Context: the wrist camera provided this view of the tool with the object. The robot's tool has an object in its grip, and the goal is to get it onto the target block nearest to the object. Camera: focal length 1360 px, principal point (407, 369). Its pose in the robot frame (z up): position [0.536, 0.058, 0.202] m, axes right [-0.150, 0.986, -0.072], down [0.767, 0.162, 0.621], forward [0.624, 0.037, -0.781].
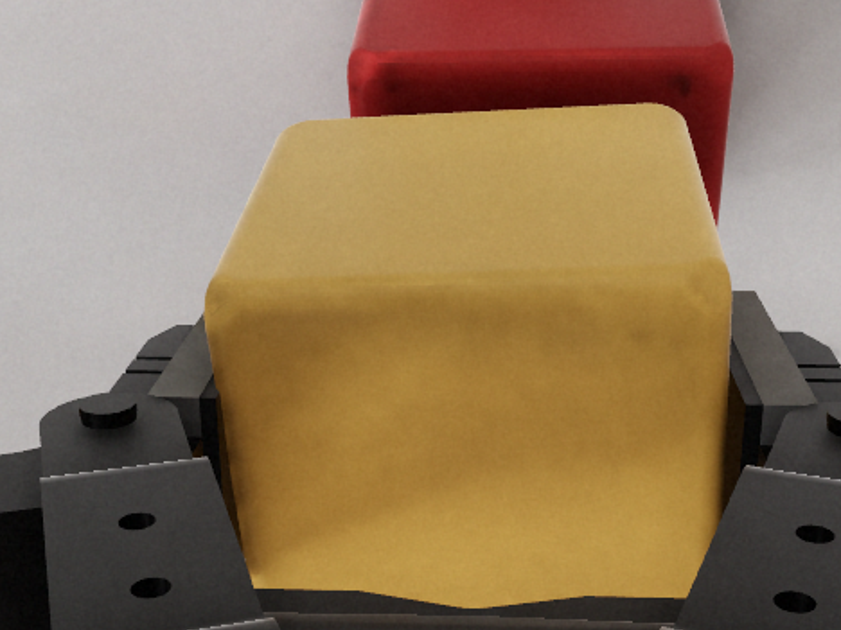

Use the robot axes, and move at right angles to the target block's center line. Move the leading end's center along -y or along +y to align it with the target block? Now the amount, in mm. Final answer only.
5.7 mm +y
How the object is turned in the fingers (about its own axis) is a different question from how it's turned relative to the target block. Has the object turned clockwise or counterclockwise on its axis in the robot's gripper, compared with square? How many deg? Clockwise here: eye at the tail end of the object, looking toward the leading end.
3° counterclockwise
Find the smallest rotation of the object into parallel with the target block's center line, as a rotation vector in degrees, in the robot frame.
[-2, 9, 0]
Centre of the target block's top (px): (537, 223)
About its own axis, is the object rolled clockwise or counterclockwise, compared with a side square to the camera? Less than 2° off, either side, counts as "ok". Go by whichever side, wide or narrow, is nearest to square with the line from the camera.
Counterclockwise
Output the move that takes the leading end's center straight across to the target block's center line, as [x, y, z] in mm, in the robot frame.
[-2.9, 5.7, 0.0]
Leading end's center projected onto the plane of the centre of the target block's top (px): (490, 234)
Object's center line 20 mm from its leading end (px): (482, 364)
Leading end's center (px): (487, 287)
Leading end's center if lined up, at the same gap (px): (537, 276)
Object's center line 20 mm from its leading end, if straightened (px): (483, 386)
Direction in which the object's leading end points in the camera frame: [0.08, -0.49, 0.87]
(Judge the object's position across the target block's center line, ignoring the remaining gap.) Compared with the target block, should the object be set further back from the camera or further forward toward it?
Further forward
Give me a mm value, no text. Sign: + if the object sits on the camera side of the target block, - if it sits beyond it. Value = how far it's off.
-1.8
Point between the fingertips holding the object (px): (483, 379)
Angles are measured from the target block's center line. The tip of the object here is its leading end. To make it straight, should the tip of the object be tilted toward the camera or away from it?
The tip should be tilted 9° toward the camera.
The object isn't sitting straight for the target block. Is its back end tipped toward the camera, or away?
Toward
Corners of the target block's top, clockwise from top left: (345, 63), (736, 57), (703, 363), (371, 361)
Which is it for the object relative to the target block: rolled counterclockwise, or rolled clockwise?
Counterclockwise
